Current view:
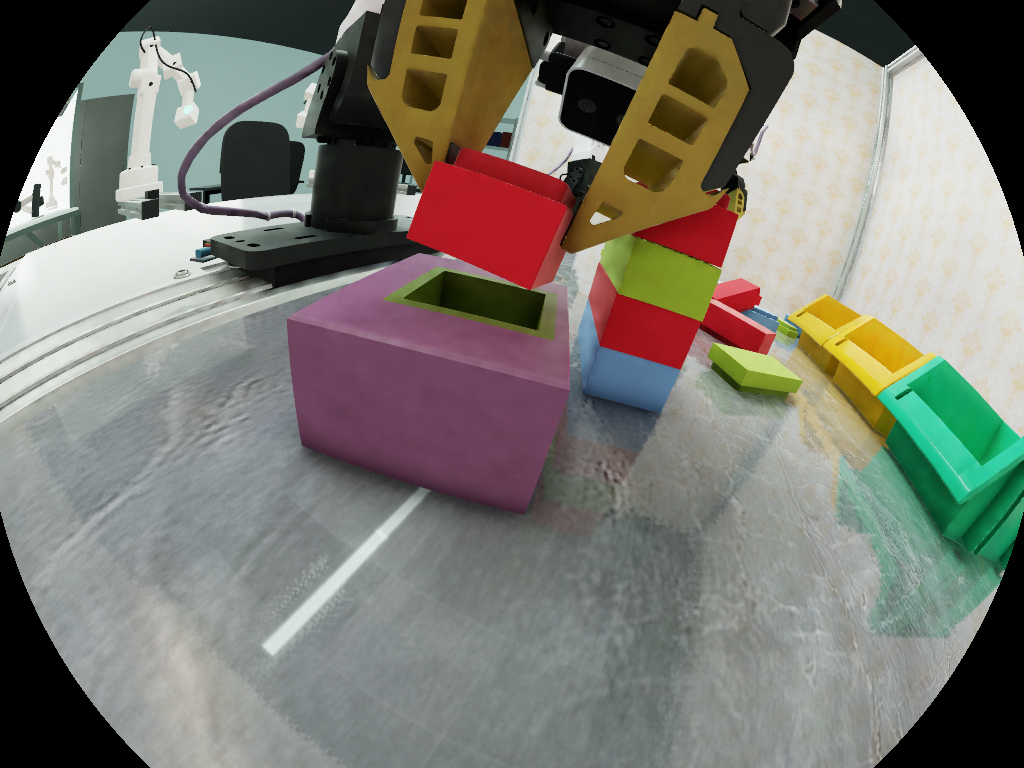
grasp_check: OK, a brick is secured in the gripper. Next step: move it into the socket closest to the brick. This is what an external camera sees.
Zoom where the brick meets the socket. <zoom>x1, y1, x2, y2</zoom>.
<zoom>340, 110, 590, 360</zoom>
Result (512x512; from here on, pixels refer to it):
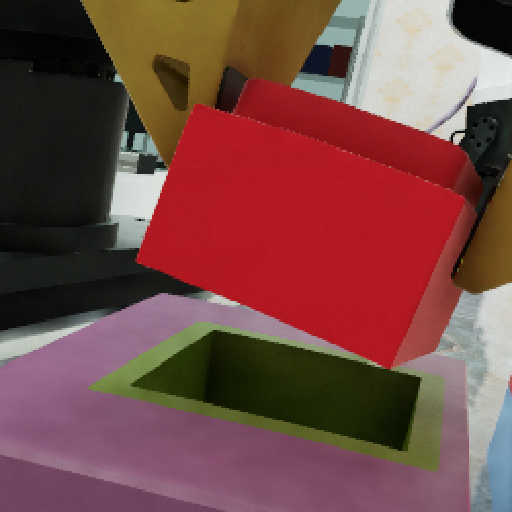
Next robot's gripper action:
Swing the brick's rear end 10° left and 4° towards the camera, pivoting on its bottom. Turn it 9° counterclockwise, as seen from its rear end. Move the brick 0.7 mm right. Then guide it straight in.
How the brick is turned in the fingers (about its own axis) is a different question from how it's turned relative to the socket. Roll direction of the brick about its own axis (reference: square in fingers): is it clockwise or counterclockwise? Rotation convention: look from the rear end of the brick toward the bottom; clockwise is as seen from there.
Clockwise
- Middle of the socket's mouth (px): [293, 378]
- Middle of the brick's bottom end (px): [301, 308]
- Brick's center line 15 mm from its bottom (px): [347, 198]
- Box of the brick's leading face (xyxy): [133, 261, 435, 370]
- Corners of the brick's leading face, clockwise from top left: [133, 261], [243, 269], [435, 352], [389, 370]
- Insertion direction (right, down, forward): [-0.21, 0.84, 0.50]
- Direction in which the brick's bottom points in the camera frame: [-0.38, 0.83, 0.40]
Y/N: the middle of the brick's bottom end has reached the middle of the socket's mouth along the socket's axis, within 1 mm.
No
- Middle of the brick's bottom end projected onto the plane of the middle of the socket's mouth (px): [288, 378]
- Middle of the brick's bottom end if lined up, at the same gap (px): [307, 309]
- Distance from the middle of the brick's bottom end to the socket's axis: 0.8 mm
